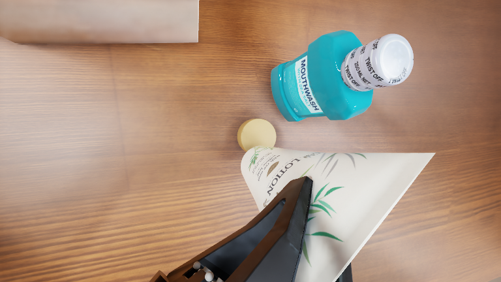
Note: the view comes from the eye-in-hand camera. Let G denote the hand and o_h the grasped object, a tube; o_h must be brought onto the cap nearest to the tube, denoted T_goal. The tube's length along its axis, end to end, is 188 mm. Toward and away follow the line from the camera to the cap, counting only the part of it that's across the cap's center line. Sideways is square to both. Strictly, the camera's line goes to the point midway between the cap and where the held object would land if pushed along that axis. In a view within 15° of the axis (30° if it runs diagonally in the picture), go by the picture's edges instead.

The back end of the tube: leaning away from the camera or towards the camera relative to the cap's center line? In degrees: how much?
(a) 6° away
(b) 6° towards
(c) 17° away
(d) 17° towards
b
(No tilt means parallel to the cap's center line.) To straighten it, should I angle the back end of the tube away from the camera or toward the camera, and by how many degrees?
Away from the camera, 6 degrees
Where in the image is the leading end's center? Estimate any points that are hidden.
(260, 165)
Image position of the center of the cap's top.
(259, 137)
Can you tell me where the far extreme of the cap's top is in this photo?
(275, 143)
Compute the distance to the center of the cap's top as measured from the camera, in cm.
27.5 cm
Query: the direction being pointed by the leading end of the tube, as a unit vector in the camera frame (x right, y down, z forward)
[-0.16, -0.02, 0.99]
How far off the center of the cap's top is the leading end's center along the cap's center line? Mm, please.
Can't tell exactly from this far: about 0 to 19 mm. A closer look would settle it.
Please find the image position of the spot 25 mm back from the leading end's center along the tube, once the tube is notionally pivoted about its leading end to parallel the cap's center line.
(267, 170)
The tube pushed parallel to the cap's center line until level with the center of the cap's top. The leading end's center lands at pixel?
(256, 163)
